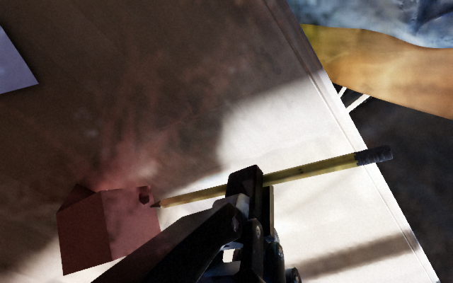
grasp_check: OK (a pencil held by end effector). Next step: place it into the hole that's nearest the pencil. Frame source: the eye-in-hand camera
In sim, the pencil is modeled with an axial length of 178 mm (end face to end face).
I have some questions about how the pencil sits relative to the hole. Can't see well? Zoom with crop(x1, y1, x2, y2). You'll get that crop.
crop(90, 160, 190, 260)
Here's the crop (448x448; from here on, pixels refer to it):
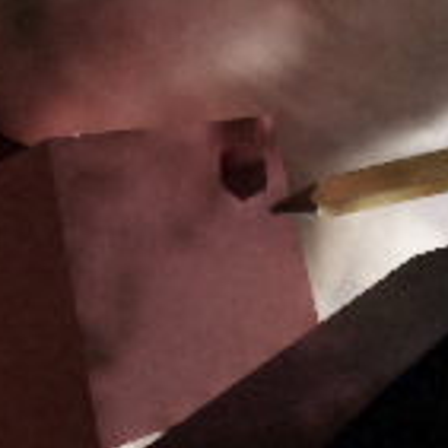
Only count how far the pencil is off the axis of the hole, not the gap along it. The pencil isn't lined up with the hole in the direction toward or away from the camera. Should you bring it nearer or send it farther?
Nearer
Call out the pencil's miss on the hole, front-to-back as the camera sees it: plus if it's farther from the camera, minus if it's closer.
+2.0 mm
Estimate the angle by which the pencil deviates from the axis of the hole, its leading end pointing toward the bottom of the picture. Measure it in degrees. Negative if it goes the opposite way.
-6
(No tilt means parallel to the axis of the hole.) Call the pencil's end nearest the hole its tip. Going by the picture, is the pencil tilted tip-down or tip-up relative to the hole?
tip-up
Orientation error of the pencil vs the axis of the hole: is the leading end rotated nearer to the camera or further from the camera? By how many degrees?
7° further
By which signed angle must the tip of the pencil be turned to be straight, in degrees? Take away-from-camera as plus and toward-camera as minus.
-7°
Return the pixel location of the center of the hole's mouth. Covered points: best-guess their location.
(243, 171)
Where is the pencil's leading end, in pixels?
(273, 210)
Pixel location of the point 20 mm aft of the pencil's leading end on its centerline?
(342, 194)
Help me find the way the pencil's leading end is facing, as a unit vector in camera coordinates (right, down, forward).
[-0.81, 0.29, 0.51]
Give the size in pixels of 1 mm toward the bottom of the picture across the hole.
5.2
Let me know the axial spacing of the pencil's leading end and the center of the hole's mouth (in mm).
1.6
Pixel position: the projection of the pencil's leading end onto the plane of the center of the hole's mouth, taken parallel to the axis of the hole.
(267, 212)
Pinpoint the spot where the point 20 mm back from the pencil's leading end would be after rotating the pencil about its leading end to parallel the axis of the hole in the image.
(347, 179)
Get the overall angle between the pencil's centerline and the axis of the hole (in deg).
9
